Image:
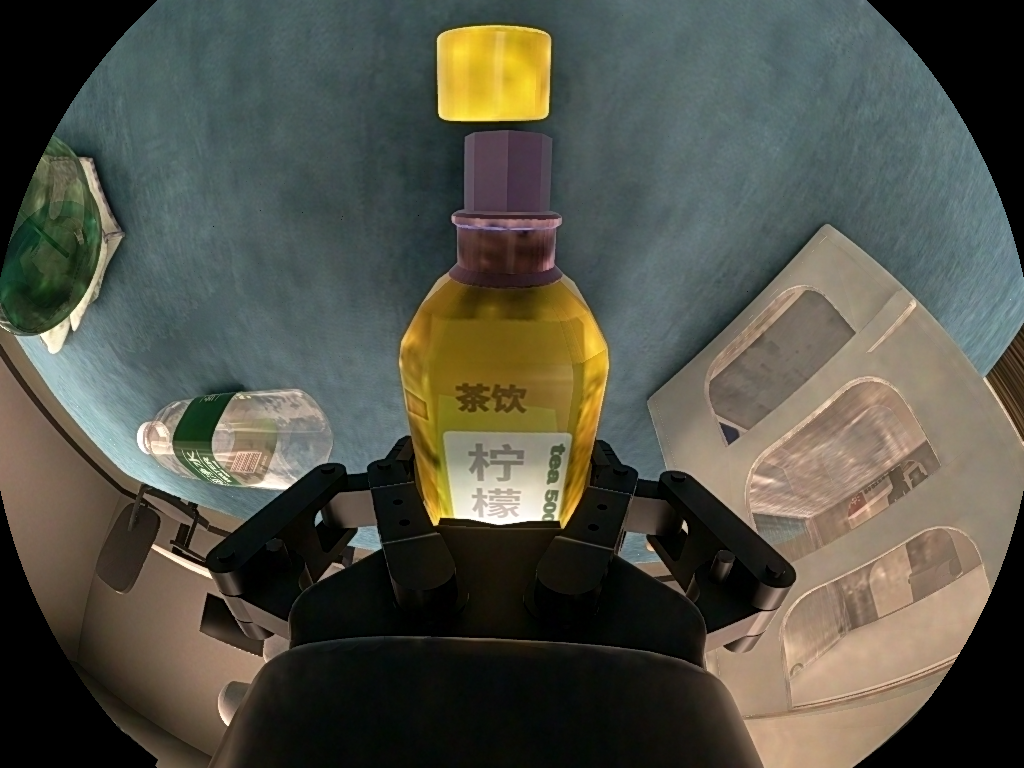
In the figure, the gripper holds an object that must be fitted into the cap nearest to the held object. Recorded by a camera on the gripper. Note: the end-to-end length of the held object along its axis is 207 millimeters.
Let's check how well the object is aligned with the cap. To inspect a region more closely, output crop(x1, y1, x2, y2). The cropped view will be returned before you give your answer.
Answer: crop(350, 90, 700, 440)
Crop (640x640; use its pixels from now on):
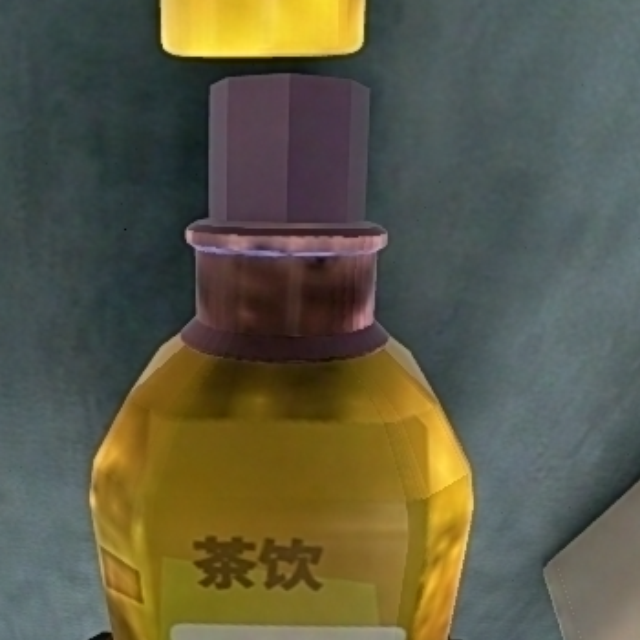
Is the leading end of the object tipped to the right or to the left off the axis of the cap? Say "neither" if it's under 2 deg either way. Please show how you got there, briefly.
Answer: Leading end at (289, 83)
50 mm back along its center line: (283, 382)
If it were straight, that would be at (286, 351)
The difference has a component of 3.6 px to the left
At about 5.59 px/mm, that's 3.6 / 5.59 = 0.6 mm
Its tail end leans asin(0.6 / 50) = 1° that way, so its leading end points to the right
Final answer: neither
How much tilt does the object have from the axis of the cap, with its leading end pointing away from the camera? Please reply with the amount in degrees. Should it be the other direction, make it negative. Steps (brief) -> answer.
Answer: Leading end at (289, 83)
50 mm back along its center line: (283, 382)
If it were straight, that would be at (286, 351)
The difference has a component of 39.2 px nearer to the camera
At about 2.97 px/mm, that's 39.2 / 2.97 = 13.2 mm
Its tail end leans asin(13.2 / 50) = 15° that way, so its leading end points further from the camera
Final answer: +15
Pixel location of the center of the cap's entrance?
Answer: (262, 48)
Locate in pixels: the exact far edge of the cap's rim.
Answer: (263, 42)
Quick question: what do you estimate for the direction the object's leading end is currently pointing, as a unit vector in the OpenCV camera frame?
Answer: [0.02, -0.85, -0.53]
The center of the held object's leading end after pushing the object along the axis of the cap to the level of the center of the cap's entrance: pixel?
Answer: (290, 48)
